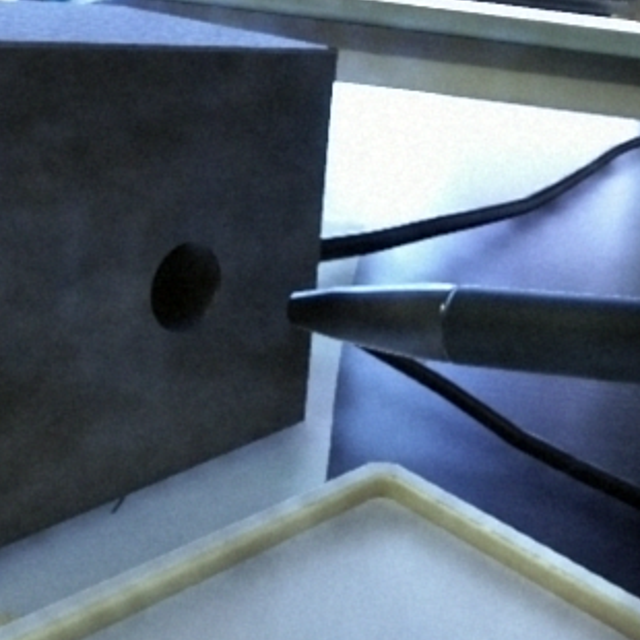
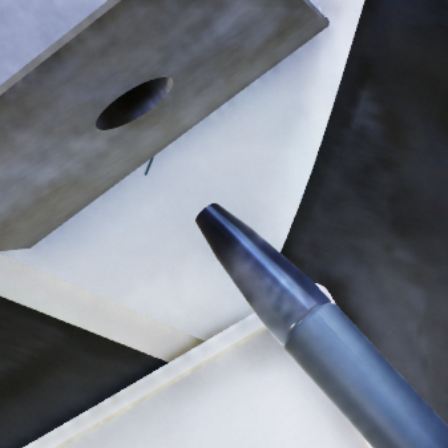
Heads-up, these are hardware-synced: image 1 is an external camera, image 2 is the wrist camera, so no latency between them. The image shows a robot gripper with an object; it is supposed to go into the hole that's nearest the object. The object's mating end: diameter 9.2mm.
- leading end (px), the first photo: (295,309)
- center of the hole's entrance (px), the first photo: (187,288)
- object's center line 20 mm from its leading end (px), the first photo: (443,323)
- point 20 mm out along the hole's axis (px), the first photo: (297,332)
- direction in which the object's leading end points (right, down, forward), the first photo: [-0.90, -0.14, 0.41]
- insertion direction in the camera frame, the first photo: [-0.79, -0.35, 0.49]
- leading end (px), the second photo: (206,213)
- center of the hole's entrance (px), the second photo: (135,104)
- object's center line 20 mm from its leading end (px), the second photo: (300,316)
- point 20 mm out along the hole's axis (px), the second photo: (214,220)
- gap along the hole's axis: 19.0 mm
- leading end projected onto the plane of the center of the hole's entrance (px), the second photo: (129,100)
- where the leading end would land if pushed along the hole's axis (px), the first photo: (190,269)
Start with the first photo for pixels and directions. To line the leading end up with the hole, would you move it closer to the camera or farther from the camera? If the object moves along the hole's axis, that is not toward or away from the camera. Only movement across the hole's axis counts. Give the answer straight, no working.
farther
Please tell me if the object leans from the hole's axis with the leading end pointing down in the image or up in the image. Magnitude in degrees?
14° down
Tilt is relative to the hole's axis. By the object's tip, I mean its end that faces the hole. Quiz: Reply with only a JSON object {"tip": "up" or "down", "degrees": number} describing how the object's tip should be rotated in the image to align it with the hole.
{"tip": "up", "degrees": 14}
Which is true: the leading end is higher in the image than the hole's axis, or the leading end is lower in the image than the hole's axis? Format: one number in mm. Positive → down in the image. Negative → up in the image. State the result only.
-2.5
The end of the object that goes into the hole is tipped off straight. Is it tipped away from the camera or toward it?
toward
